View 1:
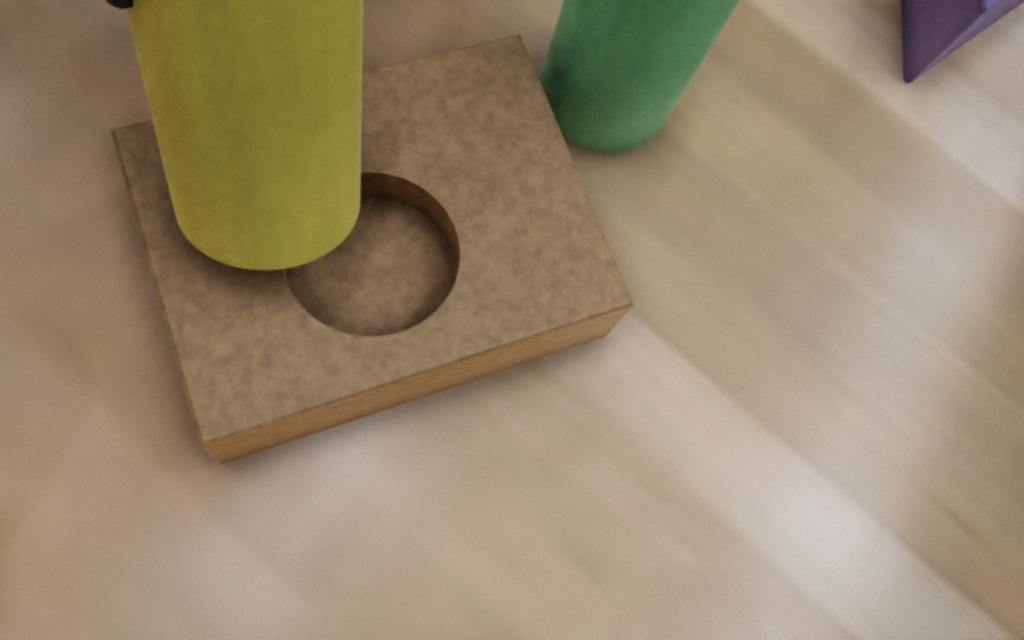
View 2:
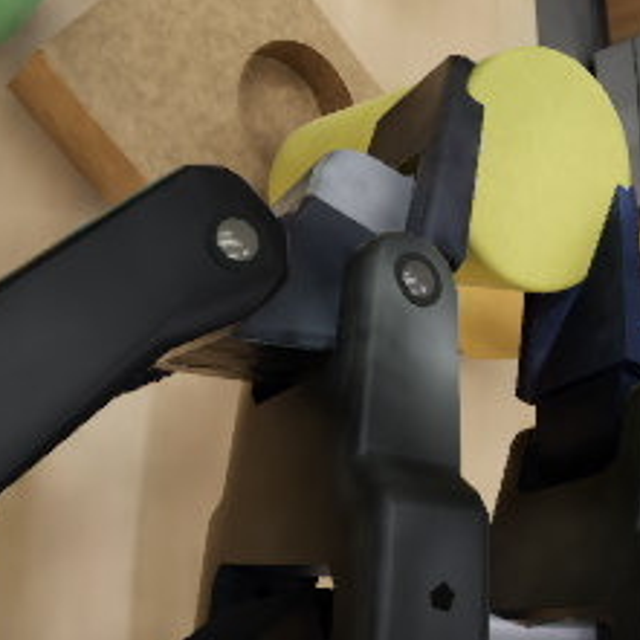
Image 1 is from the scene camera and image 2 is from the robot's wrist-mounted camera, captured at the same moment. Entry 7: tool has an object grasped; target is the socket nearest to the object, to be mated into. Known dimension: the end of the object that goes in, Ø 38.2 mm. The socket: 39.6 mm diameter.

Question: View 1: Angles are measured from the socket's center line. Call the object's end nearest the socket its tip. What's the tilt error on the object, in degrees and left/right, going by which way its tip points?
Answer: 3° left

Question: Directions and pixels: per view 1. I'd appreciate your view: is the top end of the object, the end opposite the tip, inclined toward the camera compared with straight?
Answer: No

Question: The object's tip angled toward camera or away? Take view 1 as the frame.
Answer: toward

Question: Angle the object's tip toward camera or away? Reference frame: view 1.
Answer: away

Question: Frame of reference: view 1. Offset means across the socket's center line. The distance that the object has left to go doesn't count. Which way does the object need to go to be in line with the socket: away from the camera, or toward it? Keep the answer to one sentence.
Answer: It needs to go toward the camera.

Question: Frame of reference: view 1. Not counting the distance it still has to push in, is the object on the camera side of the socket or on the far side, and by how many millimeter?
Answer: On the far side, 10.5 mm.

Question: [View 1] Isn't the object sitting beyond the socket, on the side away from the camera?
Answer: Yes

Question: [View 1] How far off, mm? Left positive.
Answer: 20.3 mm

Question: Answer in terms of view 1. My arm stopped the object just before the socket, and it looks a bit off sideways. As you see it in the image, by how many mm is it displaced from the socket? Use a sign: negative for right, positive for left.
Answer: +20.3 mm

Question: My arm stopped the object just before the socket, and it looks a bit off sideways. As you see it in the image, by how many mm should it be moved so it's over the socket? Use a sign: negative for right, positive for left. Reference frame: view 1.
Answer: -20.3 mm
